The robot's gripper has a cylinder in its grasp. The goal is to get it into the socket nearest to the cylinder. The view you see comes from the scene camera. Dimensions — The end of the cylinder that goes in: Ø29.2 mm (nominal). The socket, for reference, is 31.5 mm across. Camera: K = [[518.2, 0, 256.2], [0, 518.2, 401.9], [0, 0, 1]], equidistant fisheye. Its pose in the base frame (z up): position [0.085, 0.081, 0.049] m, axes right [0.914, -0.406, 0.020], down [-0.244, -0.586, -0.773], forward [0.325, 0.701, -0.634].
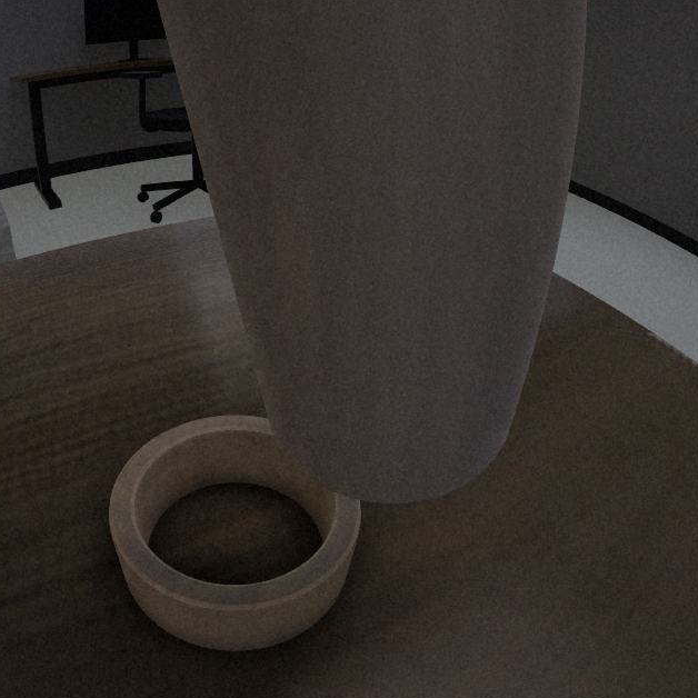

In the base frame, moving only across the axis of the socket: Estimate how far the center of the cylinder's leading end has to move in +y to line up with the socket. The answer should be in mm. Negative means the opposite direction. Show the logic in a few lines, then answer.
Move right ≈ -19.5 mm, along [0.85, -0.53, 0.00]
Move away from the camera ≈ 4.6 mm, along [0.53, 0.85, 0.00]
y: -19.5 × -0.53 + 4.6 × 0.85 = 14.2 mm
So: 14.2
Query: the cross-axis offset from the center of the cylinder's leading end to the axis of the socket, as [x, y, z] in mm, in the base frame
[-14.1, 14.3, 0.0]
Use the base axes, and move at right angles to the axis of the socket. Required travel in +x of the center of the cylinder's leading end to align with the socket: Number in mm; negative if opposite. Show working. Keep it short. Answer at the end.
Move right ≈ -19.5 mm, along [0.85, -0.53, 0.00]
Move away from the camera ≈ 4.6 mm, along [0.53, 0.85, 0.00]
x: -19.5 × 0.85 + 4.6 × 0.53 = -14.1 mm
So: -14.1
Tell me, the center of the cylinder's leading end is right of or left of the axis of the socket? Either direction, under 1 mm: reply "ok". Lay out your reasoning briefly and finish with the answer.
Lower end at [390, 394], socket at [234, 495]
Gap along the axis ≈ 26.7 mm
Pushed straight in, it lands at [355, 531]
Its miss has a component of 125.3 px right
Scale that way ≈ 6.43 px/mm
Offset = 125.3 / 6.43 = 19.5 mm
So: Right
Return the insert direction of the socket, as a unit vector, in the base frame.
[0.00, 0.00, -1.00]
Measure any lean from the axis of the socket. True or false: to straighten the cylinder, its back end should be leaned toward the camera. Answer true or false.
false
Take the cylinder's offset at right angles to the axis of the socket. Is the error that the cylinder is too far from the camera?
No
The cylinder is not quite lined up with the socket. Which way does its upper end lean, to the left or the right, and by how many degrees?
To the left, 10°
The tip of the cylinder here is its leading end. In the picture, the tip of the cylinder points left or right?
right
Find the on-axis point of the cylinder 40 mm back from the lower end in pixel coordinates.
[378, 30]
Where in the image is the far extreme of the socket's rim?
[250, 426]
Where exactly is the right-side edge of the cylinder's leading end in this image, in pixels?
[510, 394]
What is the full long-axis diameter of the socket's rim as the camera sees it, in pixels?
205 px
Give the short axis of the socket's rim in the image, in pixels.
156 px
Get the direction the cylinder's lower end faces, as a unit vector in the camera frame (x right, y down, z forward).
[0.18, 0.64, 0.75]
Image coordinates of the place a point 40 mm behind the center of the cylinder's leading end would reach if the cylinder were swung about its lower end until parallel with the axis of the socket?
[449, 29]
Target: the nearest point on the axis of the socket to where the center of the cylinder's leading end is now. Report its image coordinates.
[232, 355]
